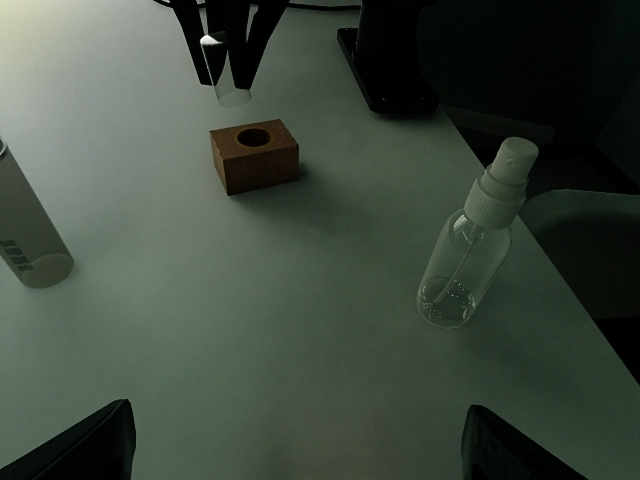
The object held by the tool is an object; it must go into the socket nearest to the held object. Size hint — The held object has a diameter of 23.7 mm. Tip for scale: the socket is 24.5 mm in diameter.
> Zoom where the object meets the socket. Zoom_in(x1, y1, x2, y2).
zoom_in(140, 0, 330, 190)
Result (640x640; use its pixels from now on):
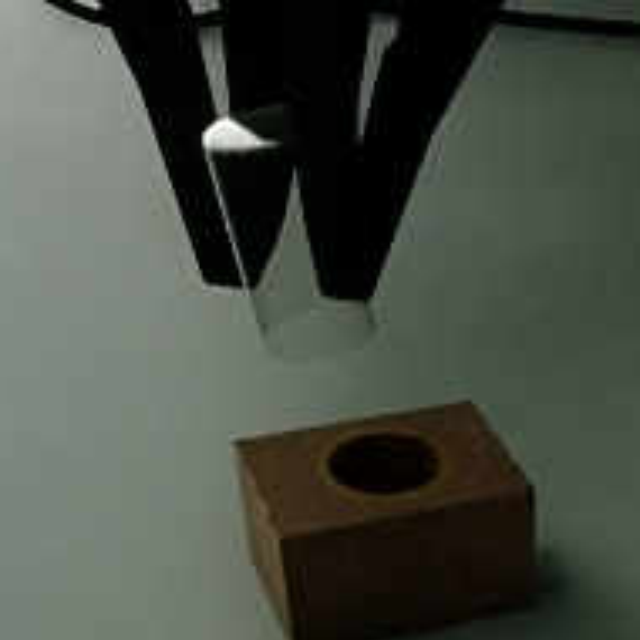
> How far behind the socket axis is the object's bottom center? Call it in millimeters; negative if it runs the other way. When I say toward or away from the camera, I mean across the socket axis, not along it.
6.4
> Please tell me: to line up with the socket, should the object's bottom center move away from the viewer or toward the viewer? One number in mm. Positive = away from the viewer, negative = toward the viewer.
-6.4
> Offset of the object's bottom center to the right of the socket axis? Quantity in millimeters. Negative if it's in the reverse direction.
-11.5
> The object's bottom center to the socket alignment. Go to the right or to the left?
Right
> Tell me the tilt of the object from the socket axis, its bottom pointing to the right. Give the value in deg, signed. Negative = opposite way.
9
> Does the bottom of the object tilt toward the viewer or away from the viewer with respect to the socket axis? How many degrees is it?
Toward, 2°
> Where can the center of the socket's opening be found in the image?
(384, 462)
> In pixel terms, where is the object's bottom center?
(319, 334)
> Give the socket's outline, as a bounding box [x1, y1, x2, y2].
[327, 433, 440, 494]
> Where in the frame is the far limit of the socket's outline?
(381, 433)
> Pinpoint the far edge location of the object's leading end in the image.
(318, 308)
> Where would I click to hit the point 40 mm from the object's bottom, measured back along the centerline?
(264, 130)
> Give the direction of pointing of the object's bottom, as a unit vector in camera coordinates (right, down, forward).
[0.10, 0.69, 0.72]
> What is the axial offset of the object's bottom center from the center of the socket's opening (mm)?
26.8 mm
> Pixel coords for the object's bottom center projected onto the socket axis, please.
(377, 347)
